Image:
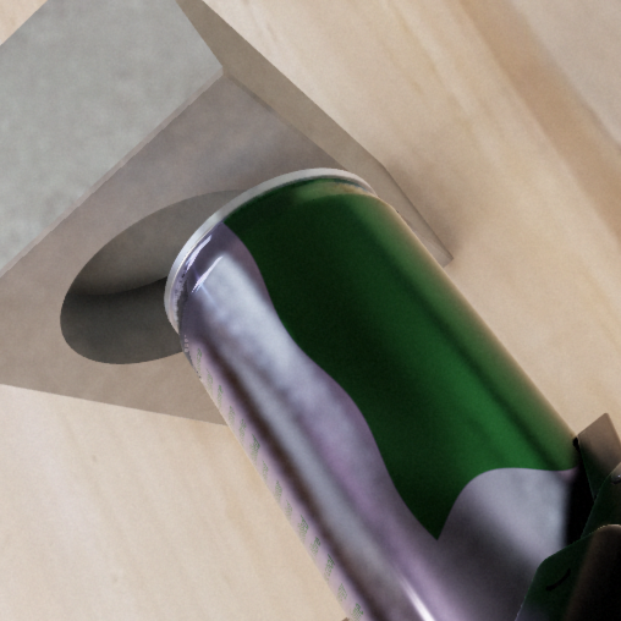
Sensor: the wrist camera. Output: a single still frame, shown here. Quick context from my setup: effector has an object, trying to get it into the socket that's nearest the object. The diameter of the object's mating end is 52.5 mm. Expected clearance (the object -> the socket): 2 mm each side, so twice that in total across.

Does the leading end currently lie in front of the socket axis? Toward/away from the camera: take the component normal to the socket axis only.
Yes
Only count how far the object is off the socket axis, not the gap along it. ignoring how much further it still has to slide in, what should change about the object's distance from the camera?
make it farther
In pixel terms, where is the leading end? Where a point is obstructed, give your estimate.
[277, 261]
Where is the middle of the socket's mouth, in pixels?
[187, 282]
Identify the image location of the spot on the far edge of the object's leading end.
[306, 314]
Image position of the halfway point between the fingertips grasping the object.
[505, 554]
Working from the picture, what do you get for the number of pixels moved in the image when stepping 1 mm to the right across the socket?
4.6
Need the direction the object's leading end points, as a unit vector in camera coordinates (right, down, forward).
[-0.56, -0.72, 0.40]
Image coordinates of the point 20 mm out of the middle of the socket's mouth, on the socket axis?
[230, 351]
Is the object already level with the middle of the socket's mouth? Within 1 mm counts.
No
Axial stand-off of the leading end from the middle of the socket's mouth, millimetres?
13 mm
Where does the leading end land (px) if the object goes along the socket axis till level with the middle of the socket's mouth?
[248, 218]
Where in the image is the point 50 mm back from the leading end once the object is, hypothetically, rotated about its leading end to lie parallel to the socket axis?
[404, 449]
